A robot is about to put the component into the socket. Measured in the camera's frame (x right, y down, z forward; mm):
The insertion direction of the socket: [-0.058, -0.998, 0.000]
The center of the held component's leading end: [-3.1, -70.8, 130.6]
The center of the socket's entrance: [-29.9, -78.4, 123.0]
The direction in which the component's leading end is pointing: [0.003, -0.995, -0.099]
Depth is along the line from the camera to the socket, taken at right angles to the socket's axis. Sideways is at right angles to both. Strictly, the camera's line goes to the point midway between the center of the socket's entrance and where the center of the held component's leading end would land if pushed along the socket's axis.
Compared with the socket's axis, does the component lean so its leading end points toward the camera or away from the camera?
toward

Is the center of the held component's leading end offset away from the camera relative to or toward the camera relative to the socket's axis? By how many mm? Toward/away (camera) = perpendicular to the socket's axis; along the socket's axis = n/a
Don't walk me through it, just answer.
away, 5.0 mm

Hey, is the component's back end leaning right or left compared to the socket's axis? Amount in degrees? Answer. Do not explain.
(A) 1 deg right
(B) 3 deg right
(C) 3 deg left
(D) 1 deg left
C

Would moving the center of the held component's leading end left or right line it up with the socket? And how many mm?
left, 26.9 mm
